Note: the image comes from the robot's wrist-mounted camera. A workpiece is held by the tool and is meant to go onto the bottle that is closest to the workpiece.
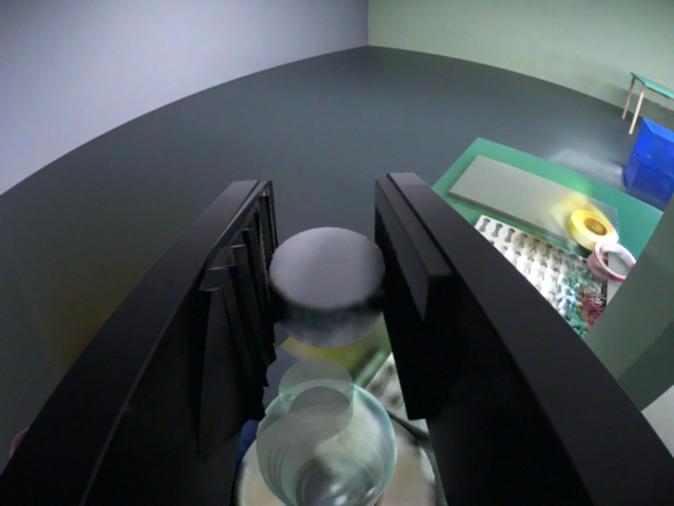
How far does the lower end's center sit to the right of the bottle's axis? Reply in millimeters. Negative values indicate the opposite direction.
+5.6
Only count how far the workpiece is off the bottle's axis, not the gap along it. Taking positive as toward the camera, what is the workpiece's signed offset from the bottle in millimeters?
-6.5 mm
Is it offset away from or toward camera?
Away
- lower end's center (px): (329, 305)
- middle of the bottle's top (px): (316, 389)
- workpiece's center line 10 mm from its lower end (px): (327, 275)
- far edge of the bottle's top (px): (313, 357)
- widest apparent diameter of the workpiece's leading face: 106 px
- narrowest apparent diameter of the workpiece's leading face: 83 px
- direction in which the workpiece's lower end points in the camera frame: [0.01, 0.73, 0.68]
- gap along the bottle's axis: 30.1 mm
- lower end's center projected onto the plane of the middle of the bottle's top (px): (332, 368)
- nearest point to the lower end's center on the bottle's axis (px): (306, 329)
